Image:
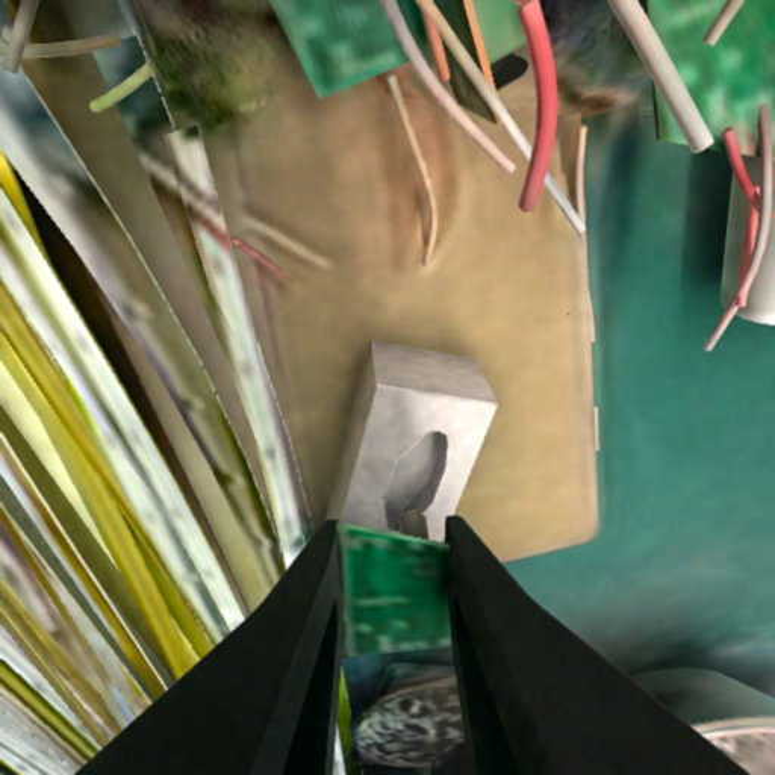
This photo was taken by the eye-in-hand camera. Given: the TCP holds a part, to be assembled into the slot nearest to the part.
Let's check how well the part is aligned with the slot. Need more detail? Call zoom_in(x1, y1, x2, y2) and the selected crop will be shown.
zoom_in(260, 380, 540, 660)
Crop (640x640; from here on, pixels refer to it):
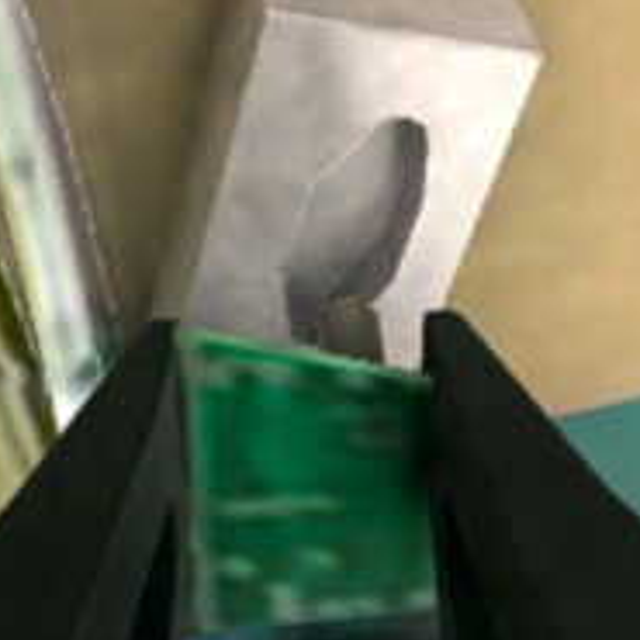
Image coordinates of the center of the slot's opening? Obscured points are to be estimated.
(350, 237)
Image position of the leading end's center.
(303, 405)
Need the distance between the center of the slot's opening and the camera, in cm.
12.7 cm
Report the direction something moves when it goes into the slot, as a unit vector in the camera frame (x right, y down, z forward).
[-0.09, -0.51, 0.85]
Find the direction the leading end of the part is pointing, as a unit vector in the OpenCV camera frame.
[-0.08, -0.50, 0.86]
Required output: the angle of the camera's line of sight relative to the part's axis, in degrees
48
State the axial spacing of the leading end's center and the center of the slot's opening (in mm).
13.8
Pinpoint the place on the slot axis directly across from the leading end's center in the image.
(370, 337)
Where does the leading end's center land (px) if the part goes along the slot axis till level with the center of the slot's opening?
(290, 302)
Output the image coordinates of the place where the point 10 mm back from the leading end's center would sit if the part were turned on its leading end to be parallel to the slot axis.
(314, 494)
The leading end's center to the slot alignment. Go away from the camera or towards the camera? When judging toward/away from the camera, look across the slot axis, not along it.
Towards
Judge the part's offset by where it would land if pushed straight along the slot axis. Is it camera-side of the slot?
No.
